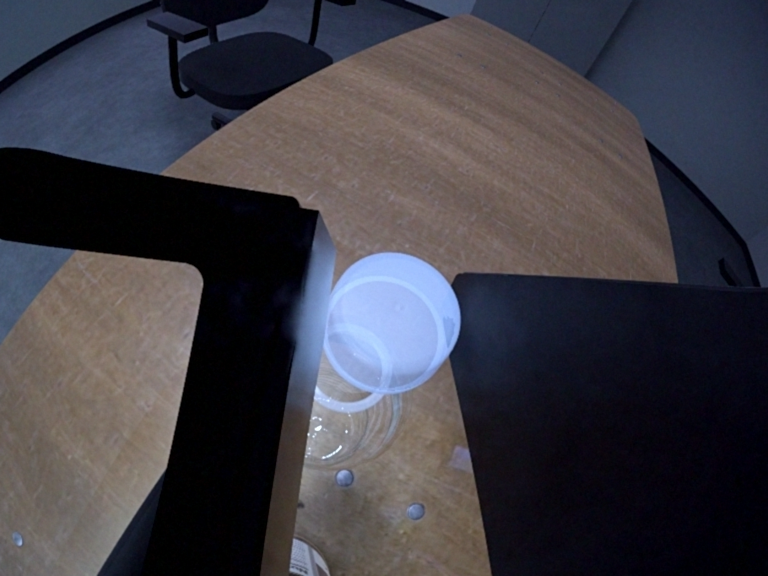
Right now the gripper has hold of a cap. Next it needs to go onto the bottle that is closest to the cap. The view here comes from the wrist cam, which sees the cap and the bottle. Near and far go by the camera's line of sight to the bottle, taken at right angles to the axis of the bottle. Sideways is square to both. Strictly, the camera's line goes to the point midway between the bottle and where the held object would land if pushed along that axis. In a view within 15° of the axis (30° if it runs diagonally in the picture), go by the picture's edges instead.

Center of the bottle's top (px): [347, 365]
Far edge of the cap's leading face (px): [411, 284]
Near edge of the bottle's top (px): [323, 405]
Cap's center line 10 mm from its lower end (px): [395, 315]
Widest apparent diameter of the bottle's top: 95 px
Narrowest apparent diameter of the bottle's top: 88 px
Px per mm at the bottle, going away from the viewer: 3.0
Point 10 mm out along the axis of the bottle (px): [352, 355]
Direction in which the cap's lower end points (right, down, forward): [-0.21, 0.43, 0.88]

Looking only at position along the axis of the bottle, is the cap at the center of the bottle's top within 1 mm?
No
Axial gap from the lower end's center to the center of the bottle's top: 35.0 mm
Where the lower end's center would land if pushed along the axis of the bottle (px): [357, 373]

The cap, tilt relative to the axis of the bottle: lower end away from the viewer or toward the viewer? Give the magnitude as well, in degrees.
Away, 4°

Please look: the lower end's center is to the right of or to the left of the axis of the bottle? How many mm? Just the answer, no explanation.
Right, 3.9 mm

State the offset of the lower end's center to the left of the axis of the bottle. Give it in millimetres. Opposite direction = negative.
-3.9
